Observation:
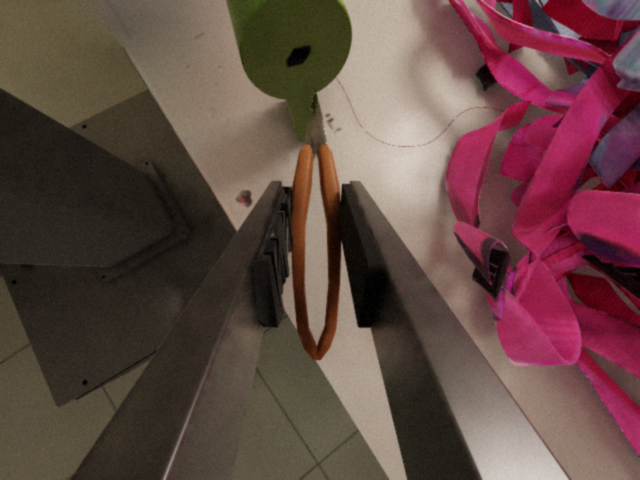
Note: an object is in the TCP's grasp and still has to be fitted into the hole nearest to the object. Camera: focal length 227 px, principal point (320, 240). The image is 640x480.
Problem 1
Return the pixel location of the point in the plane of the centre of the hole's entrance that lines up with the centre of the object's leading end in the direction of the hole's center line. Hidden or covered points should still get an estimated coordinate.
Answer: (308, 68)
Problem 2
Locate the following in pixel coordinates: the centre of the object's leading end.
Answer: (315, 89)
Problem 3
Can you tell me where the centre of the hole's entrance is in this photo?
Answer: (298, 56)
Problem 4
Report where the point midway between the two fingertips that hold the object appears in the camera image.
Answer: (316, 207)
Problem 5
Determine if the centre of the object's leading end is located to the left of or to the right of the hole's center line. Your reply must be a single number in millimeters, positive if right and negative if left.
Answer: +3
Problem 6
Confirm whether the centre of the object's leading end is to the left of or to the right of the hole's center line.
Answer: Right
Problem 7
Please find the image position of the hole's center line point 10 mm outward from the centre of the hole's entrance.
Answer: (304, 78)
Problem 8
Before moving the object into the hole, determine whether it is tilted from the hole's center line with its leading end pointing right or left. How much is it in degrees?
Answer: 14° right
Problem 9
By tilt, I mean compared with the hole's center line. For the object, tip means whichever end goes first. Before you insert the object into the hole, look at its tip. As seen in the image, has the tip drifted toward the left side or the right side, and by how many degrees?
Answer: The right side, 14 degrees
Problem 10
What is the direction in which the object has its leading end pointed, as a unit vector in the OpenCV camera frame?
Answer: [-0.01, -0.99, 0.14]
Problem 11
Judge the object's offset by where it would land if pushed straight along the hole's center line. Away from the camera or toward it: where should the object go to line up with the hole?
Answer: Toward it
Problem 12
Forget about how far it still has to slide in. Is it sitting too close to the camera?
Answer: No
